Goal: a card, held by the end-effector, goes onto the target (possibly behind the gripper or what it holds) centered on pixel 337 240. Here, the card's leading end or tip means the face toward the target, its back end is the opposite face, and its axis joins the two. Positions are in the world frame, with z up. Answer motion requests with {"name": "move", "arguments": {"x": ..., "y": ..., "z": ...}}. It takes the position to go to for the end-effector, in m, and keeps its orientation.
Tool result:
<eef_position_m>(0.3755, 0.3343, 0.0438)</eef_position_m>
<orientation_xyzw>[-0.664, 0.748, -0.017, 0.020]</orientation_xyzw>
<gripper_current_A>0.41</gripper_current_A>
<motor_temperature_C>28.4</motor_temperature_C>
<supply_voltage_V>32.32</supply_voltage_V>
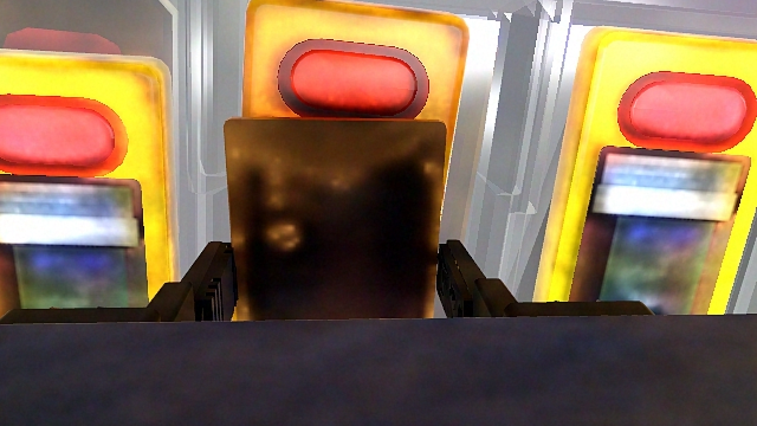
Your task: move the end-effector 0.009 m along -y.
{"name": "move", "arguments": {"x": 0.3755, "y": 0.3253, "z": 0.0438}}
